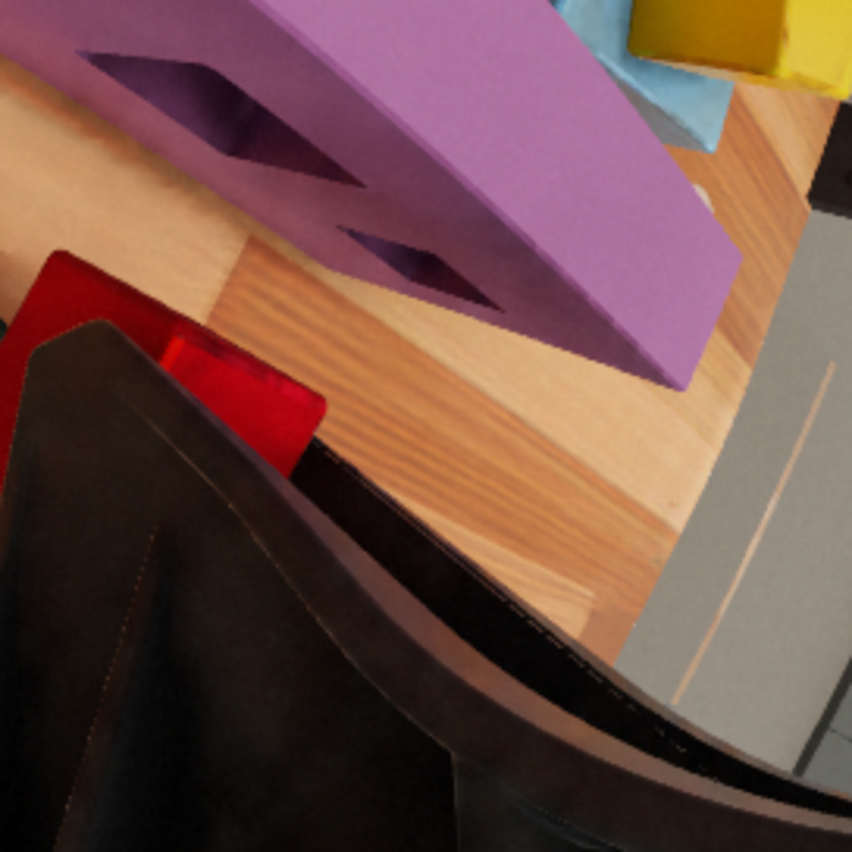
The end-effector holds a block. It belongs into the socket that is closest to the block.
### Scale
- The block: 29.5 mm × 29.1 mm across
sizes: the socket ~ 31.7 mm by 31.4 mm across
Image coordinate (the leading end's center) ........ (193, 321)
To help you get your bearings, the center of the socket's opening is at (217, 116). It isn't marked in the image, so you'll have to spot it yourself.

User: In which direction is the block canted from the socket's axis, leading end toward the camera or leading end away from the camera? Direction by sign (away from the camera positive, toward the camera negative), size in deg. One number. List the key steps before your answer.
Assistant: If it were straight, the block would be seen about 87° from end-on
It's seen about 91° from end-on
Its tail end leans 91 - 87 = 4° away from the camera, so its leading end points toward the camera
Answer: -4
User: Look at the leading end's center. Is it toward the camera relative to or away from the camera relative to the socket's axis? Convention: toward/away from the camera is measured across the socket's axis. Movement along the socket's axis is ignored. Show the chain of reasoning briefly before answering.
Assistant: Leading end at (193, 321), socket at (217, 116)
Gap along the axis ≈ 25.9 mm
Pushed straight in, it lands at (285, 139)
Its miss has a component of 10.2 px toward the camera
Scale that way ≈ 1.7 px/mm
Offset = 10.2 / 1.7 = 6.0 mm
Answer: toward
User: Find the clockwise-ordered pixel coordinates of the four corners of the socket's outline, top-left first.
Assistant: (70, 49), (208, 64), (371, 190), (224, 155)
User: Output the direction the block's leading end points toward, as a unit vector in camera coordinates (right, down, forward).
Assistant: [0.49, -0.87, -0.09]
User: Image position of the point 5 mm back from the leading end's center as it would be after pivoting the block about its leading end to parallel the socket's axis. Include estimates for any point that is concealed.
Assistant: (175, 357)
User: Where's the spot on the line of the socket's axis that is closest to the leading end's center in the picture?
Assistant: (128, 290)
